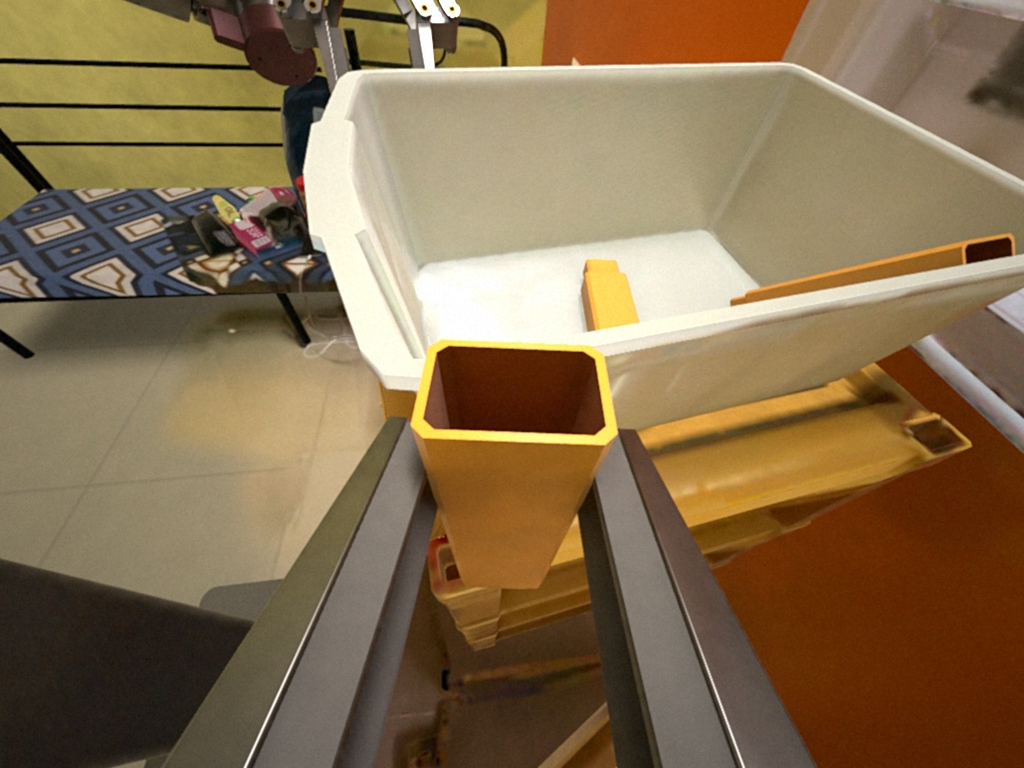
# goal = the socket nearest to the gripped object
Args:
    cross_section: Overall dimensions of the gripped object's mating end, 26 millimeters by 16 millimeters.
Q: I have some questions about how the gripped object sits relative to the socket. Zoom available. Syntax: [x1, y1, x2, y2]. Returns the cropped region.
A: [360, 450, 610, 700]
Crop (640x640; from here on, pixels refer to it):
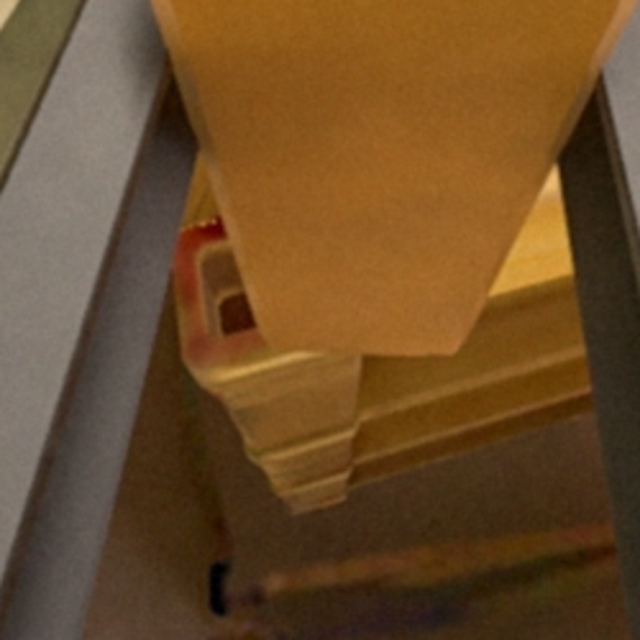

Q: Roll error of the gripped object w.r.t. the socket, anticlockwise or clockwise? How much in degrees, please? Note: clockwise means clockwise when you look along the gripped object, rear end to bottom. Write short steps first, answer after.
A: Across its bottom, its midline runs from [293, 303] to [433, 307]
Matched to the socket, that would run from [294, 324] to [430, 286]
So it's rolled about 16° clockwise
Answer: 16° clockwise

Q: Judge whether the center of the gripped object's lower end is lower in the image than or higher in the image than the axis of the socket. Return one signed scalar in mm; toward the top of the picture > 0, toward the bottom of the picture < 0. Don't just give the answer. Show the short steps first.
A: Bottom at [363, 305], socket at [271, 273]
Gap along the axis ≈ 1.8 mm
Pushed straight in, it lands at [363, 307]
Its miss has a component of 33.0 px toward the bottom of the picture
Scale that way ≈ 5.77 px/mm
Offset = 33.0 / 5.77 = 5.7 mm
Answer: -5.7

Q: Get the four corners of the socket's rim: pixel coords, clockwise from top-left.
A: [193, 245], [332, 210], [352, 302], [206, 342]

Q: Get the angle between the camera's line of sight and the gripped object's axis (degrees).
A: 12

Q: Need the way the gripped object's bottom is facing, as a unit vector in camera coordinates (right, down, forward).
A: [-0.04, 0.62, 0.78]
